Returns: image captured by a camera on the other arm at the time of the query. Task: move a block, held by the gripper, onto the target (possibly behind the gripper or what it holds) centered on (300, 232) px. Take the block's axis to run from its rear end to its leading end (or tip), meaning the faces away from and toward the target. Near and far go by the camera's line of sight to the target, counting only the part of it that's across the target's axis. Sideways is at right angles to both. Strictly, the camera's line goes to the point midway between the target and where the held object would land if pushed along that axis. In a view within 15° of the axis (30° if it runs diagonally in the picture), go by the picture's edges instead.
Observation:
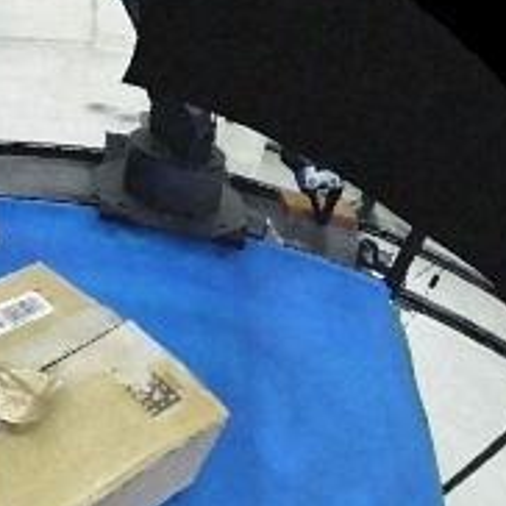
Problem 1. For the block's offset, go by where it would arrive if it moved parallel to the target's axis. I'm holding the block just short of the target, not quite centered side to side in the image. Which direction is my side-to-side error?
Rightward.

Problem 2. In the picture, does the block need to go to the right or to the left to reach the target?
It needs to go to the left.

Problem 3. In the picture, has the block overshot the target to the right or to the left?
It has overshot to the right.

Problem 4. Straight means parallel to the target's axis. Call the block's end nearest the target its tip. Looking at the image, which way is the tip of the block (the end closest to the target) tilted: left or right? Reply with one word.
right

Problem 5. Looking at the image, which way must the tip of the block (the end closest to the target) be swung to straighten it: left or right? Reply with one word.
left
